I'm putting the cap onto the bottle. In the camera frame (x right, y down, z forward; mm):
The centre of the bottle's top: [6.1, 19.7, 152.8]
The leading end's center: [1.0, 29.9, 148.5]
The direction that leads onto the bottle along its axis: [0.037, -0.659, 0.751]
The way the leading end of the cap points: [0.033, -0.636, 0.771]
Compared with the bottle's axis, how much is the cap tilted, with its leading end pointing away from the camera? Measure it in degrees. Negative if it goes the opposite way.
1.7
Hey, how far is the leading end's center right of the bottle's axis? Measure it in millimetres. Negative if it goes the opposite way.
-4.7
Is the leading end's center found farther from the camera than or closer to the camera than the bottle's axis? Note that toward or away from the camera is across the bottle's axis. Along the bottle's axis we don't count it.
farther
